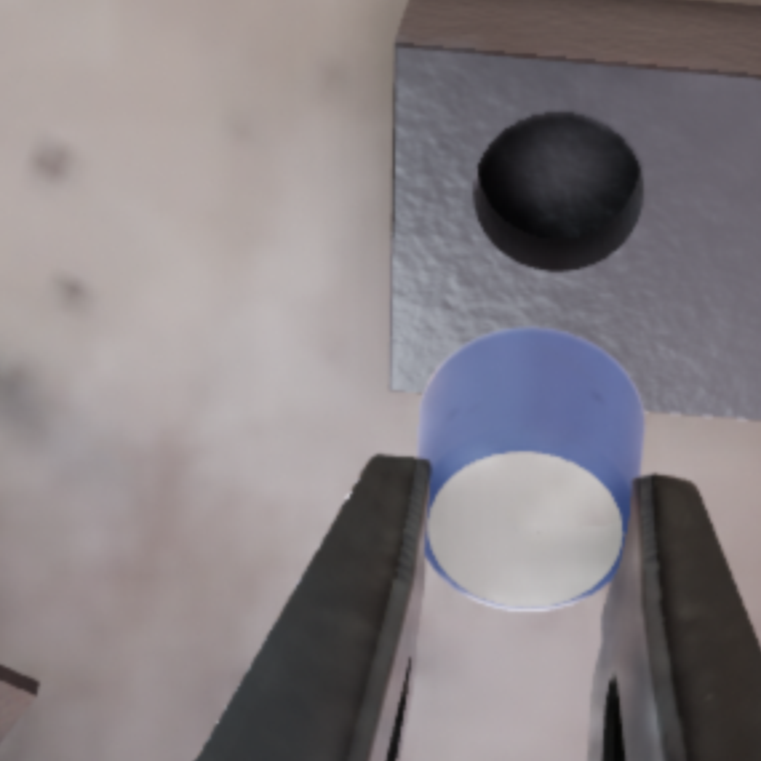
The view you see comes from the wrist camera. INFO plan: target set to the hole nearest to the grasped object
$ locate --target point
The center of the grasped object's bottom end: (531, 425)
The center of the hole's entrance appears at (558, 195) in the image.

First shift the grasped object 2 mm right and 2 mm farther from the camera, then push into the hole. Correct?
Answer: Not yet. Swing the grasped object's tail end 3° farther from the camera, pivoting on its leading end. Then make that move, and slide it straight in.
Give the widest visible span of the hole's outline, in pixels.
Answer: 170 px
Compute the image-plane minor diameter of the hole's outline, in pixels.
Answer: 158 px
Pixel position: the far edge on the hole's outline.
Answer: (556, 271)
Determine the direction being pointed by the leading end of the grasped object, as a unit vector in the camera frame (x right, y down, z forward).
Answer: [0.04, -0.56, 0.83]
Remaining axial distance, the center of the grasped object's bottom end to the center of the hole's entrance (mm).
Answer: 53 mm
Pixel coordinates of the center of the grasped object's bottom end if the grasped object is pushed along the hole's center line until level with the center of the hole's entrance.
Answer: (540, 176)
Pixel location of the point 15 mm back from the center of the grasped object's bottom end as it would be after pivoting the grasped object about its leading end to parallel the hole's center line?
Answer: (527, 536)
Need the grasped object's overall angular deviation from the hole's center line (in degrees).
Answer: 3°
